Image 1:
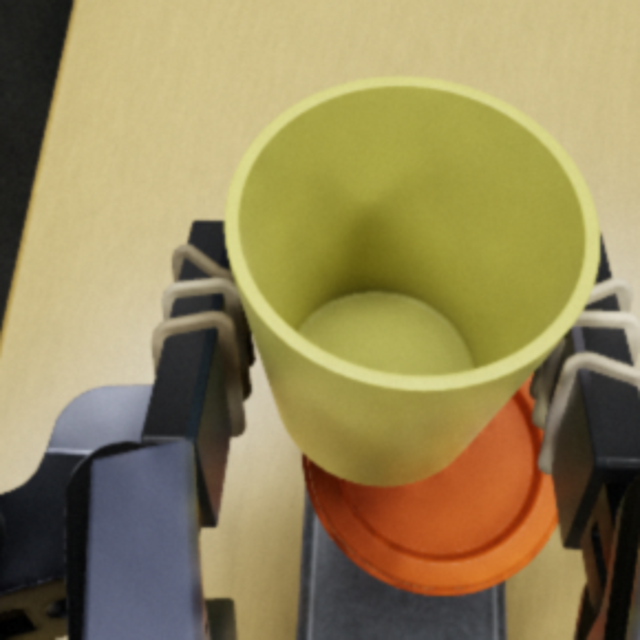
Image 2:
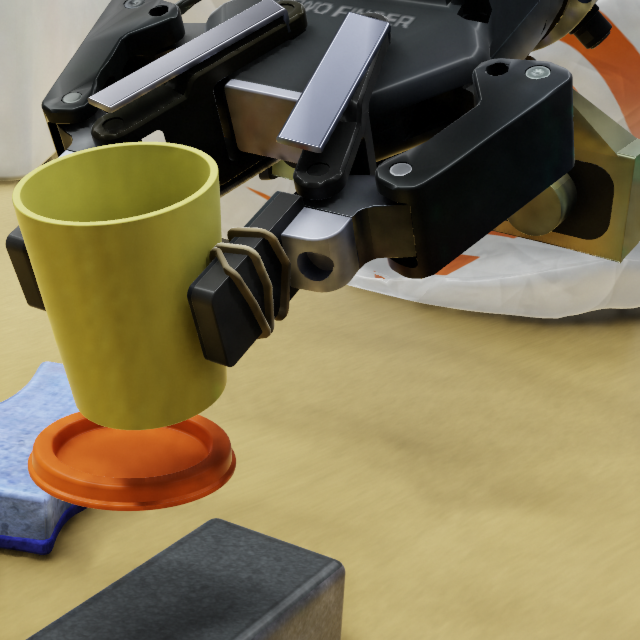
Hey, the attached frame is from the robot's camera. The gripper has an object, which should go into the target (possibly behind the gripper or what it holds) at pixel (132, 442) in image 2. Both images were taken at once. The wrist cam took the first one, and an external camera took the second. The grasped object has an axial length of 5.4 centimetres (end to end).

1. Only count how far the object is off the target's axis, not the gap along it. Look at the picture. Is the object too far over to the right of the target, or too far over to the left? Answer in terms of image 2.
right
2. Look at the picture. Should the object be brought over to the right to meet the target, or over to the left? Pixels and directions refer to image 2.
left
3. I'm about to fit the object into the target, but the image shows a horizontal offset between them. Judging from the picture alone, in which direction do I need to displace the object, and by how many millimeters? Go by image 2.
Left, 4 mm.
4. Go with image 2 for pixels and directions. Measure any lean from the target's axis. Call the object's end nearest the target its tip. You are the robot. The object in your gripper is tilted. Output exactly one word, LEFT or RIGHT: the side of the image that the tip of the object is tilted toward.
RIGHT
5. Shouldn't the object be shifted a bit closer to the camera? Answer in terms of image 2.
No
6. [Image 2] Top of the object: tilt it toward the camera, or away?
Away
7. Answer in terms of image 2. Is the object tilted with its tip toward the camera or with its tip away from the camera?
It's tilted 8° with its tip away from the camera.
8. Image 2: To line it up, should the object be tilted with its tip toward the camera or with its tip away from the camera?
Tilt it 8° with its tip toward the camera.
